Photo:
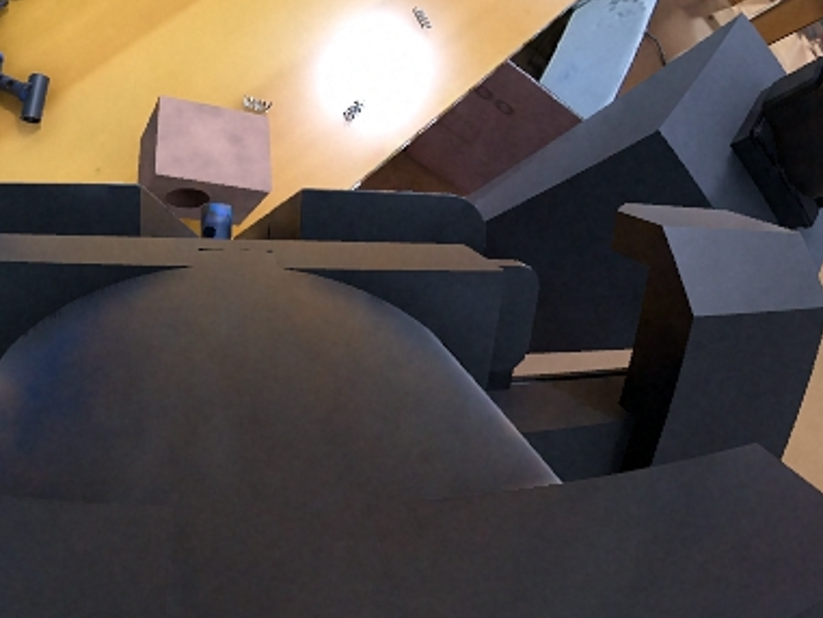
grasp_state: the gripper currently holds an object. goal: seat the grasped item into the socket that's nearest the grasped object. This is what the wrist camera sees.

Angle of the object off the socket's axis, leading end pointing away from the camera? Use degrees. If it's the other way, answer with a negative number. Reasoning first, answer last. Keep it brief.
Leading end at [216, 206]
10 mm back along its center line: [215, 244]
If it were straight, that would be at [216, 241]
The difference has a component of 4.3 px away from the camera
At about 1.49 px/mm, that's 4.3 / 1.49 = 2.9 mm
Its rear end leans asin(2.9 / 10) = 17° that way, so its leading end points towards the camera
Final answer: -17
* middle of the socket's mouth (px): [187, 198]
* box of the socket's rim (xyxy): [165, 188, 209, 208]
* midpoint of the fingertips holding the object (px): [219, 258]
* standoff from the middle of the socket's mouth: 2.3 mm
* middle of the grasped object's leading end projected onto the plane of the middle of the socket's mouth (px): [216, 198]
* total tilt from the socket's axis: 17 degrees
